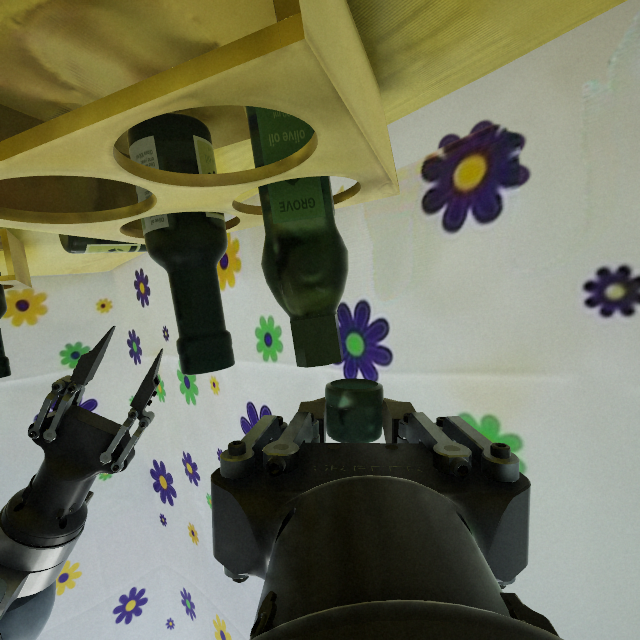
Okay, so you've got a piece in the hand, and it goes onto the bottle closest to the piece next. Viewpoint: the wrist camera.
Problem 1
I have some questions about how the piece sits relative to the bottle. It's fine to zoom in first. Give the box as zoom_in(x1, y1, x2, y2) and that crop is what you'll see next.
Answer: zoom_in(300, 300, 460, 460)
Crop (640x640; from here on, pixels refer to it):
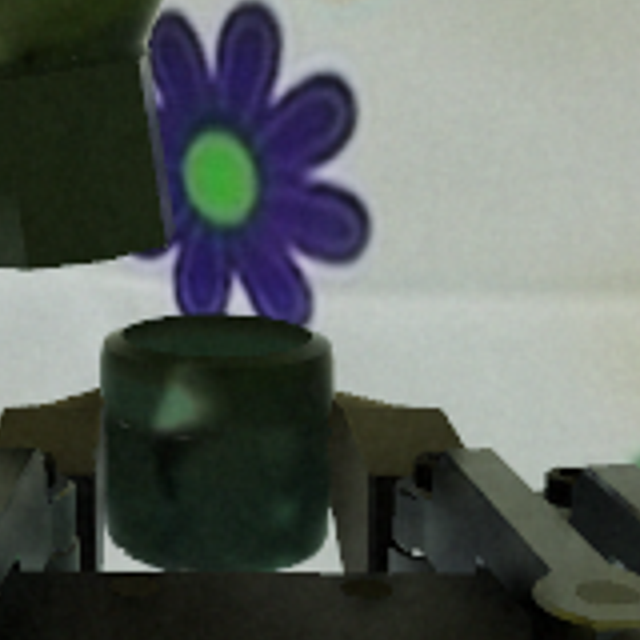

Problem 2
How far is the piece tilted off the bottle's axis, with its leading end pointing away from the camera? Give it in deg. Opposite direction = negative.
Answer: -1

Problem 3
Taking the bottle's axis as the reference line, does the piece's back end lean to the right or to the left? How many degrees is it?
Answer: left, 8°

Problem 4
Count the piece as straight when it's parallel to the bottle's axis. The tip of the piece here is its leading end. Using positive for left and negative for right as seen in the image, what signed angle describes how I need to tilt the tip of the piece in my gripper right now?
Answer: 8°

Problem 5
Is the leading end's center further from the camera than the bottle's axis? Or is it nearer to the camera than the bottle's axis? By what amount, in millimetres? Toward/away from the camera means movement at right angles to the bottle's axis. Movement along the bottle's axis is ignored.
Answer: Can't tell exactly from this view: probably between 6.0 mm nearer and 9.0 mm further. I'd look again from closer, or from another side.

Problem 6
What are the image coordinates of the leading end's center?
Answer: (216, 333)

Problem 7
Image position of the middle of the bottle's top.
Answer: (83, 249)

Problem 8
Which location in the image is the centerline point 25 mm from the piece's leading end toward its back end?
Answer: (216, 513)

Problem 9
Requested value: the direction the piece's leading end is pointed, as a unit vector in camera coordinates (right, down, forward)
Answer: [-0.01, -1.00, -0.07]

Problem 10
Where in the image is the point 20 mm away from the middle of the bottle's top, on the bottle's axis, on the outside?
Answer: (104, 391)

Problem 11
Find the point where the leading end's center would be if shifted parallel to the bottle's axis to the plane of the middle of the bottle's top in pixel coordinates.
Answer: (201, 233)

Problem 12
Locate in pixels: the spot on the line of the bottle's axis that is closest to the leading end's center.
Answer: (98, 348)

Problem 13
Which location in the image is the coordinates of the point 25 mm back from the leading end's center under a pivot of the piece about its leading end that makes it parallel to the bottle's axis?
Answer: (242, 512)
